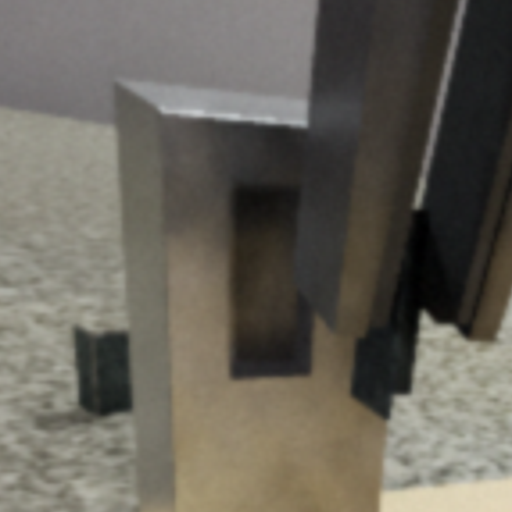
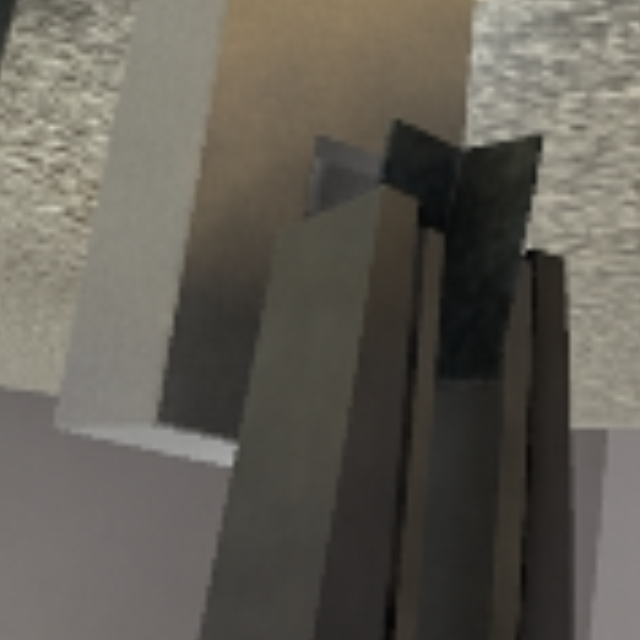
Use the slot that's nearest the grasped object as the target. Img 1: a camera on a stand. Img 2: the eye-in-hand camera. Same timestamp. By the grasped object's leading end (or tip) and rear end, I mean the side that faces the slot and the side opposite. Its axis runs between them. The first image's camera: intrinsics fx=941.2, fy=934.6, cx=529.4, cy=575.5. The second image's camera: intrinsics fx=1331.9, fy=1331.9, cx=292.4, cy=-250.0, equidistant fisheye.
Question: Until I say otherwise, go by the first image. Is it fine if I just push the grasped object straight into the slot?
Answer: No. Swing the grasped object's rear end 5.0° down in the image, pivoting on its leading end. Turn it 4.6° counterclockwise, as seen from its rear end. Move the grasped object 9 mm left and 2 mm down in the image. Then guide it straight in.
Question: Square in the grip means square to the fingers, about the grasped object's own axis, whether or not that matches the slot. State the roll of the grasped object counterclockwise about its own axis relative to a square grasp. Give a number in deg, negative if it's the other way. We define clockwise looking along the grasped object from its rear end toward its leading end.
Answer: -0.4
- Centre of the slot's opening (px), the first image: x=273, y=286
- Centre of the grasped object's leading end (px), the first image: x=388, y=303
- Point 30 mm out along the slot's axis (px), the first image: x=359, y=359
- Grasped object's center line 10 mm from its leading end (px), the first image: x=423, y=321
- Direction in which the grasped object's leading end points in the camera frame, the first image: [-0.55, -0.44, 0.71]
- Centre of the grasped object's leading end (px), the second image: x=401, y=254
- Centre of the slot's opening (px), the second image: x=348, y=265
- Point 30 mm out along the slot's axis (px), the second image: x=535, y=219
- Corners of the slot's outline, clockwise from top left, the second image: x=317, y=133, x=405, y=163, x=379, y=397, x=283, y=376
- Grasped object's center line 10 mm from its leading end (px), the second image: x=469, y=247
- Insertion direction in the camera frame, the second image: [-0.56, 0.43, 0.71]
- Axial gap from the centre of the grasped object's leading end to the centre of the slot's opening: 20 mm
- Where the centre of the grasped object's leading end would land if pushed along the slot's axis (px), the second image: x=282, y=281
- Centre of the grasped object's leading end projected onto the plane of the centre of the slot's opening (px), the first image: x=328, y=260
